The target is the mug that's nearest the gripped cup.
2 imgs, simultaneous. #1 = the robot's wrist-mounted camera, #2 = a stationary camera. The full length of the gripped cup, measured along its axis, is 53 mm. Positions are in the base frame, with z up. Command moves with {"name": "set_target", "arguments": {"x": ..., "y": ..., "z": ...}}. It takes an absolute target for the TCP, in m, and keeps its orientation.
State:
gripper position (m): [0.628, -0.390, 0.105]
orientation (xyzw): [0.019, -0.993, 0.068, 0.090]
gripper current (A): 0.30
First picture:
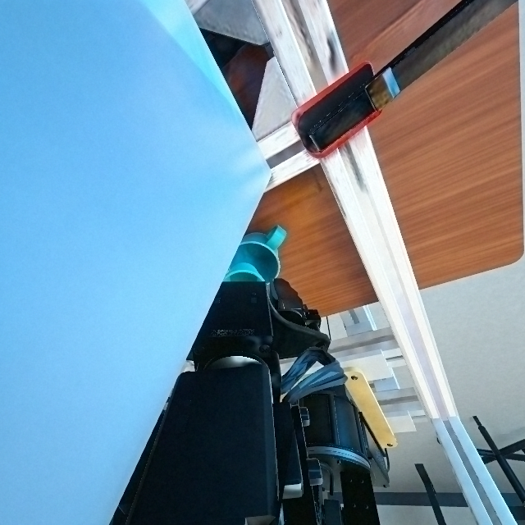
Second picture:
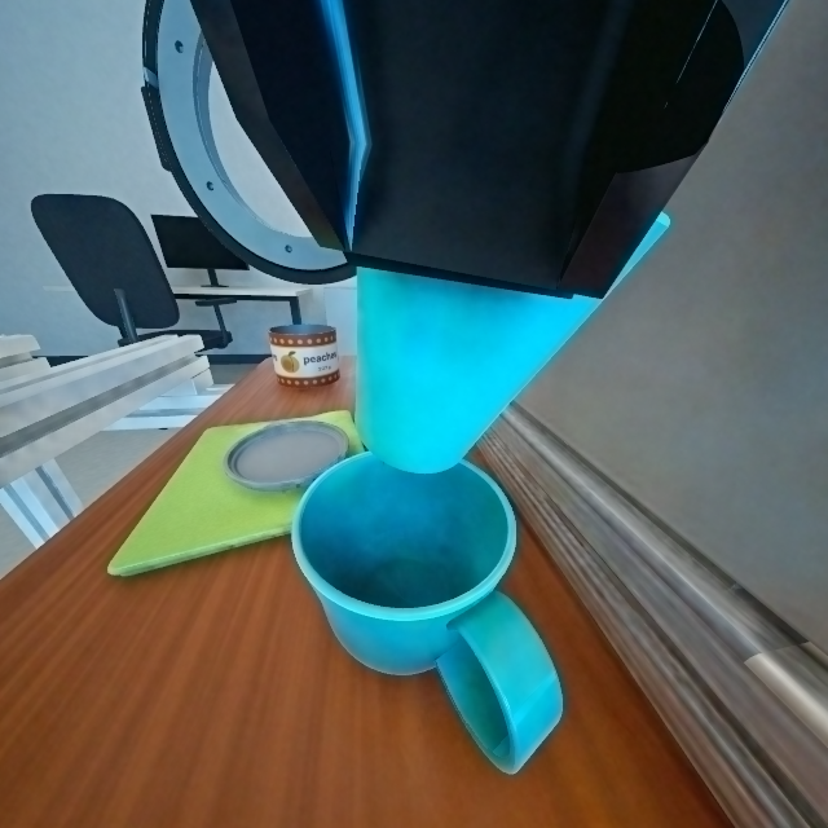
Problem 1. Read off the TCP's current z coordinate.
0.105
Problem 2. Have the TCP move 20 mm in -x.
{"name": "set_target", "arguments": {"x": 0.608, "y": -0.390, "z": 0.105}}
